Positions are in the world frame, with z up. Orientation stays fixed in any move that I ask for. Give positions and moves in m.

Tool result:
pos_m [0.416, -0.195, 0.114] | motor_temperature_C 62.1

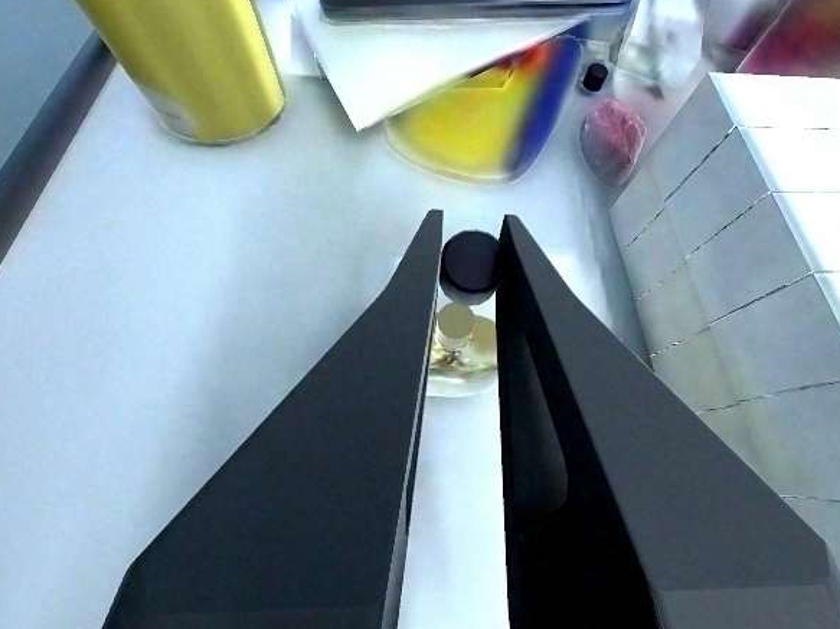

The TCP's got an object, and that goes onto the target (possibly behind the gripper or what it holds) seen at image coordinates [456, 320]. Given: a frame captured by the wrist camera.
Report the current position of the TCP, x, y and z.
[0.416, -0.195, 0.114]
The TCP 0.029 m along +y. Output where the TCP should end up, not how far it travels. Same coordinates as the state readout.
[0.416, -0.166, 0.114]
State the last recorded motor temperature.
62.1 C
